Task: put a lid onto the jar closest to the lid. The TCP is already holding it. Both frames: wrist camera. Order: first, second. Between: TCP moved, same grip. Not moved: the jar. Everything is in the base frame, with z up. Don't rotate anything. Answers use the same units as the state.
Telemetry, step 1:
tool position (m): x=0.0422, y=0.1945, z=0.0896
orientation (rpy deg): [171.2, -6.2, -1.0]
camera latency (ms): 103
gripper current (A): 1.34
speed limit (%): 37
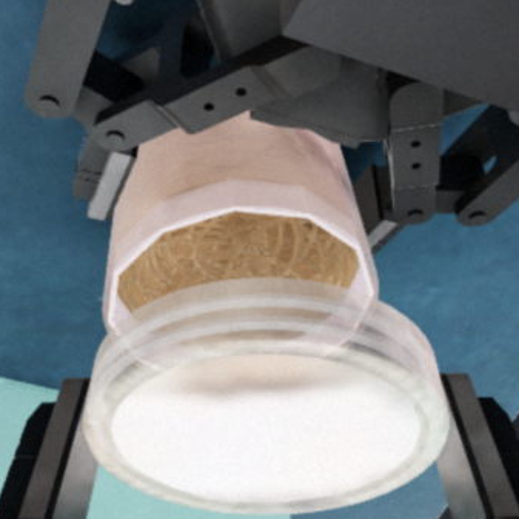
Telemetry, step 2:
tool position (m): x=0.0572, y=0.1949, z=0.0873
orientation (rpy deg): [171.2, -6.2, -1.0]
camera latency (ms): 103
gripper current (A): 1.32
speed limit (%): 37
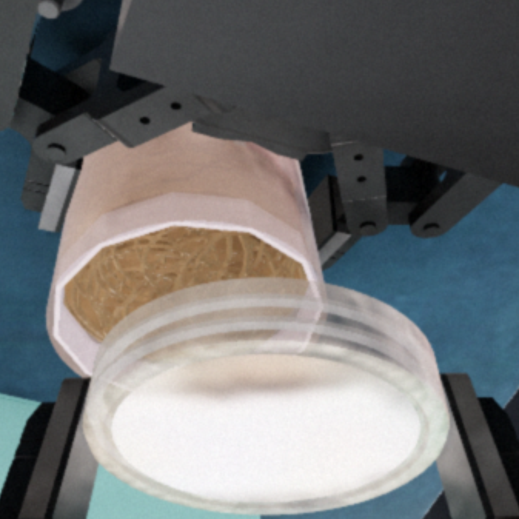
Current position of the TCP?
x=0.0572, y=0.1949, z=0.0873
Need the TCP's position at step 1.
x=0.0422, y=0.1945, z=0.0896
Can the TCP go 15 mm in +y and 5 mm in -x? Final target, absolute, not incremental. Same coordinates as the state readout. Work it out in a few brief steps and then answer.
Now at x=0.0572, y=0.1949, z=0.0873
Move by x=-0.0050, y=0.0150, z=0.0000
x: 0.0572 - 0.0050 = 0.0522
y: 0.1949 + 0.0150 = 0.2099
z: 0.0873 + 0.0000 = 0.0873
So: x=0.0522, y=0.2099, z=0.0873
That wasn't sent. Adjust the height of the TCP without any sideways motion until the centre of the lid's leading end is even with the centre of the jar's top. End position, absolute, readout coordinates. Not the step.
x=0.0572, y=0.1949, z=0.0617
